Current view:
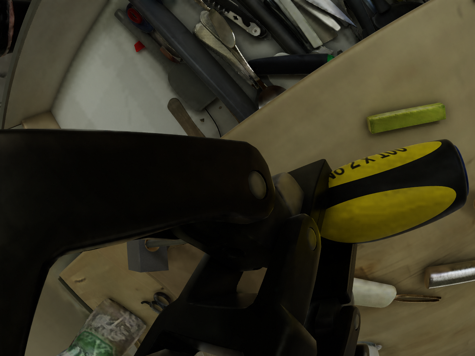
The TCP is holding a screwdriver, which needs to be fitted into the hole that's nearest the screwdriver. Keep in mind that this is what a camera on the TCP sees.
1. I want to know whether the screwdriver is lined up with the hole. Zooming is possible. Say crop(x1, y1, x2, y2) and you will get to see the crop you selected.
crop(90, 200, 190, 300)
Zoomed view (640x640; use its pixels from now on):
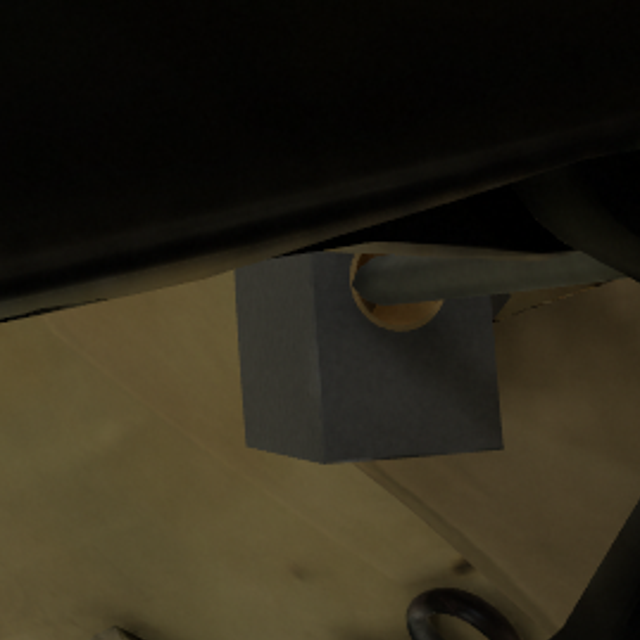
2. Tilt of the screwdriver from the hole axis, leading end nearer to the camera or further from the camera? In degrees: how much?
nearer, 6°
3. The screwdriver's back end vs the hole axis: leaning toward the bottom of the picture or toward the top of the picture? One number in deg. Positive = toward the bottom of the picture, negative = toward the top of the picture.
-1
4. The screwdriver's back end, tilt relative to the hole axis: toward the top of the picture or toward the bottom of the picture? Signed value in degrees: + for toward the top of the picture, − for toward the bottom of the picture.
1
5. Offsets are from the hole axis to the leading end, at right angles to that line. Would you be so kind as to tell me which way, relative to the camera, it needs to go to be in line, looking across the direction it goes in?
Away from the camera
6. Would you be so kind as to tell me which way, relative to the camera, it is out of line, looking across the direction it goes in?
Toward the camera
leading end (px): (357, 284)
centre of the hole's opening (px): (398, 279)
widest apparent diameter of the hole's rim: 93 px
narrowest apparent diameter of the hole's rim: 85 px
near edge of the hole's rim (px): (355, 283)
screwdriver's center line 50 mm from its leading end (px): (573, 254)
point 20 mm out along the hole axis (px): (461, 272)
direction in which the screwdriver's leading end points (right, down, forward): [-0.73, 0.28, 0.62]
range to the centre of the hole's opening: 20.5 cm
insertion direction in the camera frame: [-0.66, 0.27, 0.70]
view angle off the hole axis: 22°
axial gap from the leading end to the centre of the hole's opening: 2 mm
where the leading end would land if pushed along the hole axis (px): (353, 284)
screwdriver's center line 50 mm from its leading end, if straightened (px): (532, 265)
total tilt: 6°
